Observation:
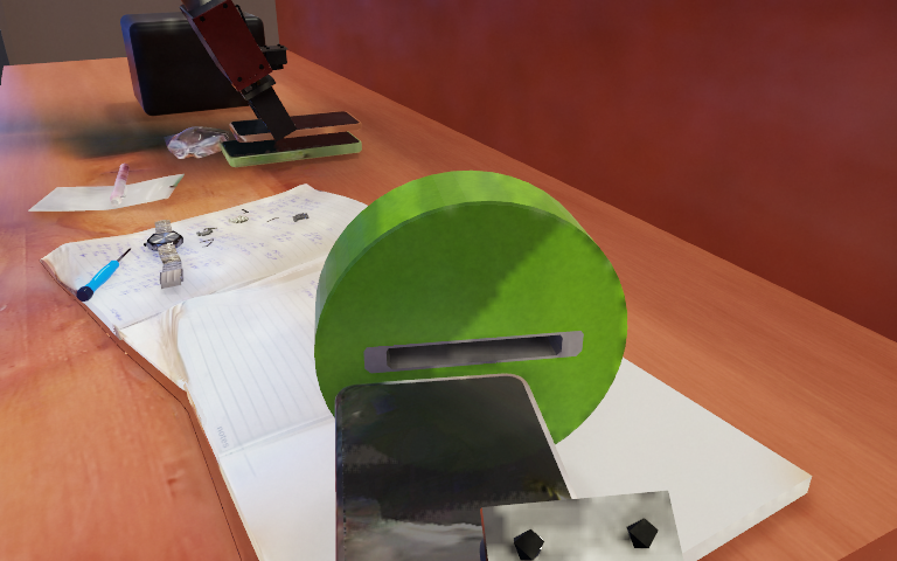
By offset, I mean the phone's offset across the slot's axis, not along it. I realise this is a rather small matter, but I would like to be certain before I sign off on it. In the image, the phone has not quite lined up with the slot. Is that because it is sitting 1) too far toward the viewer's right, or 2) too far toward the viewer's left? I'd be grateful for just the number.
2
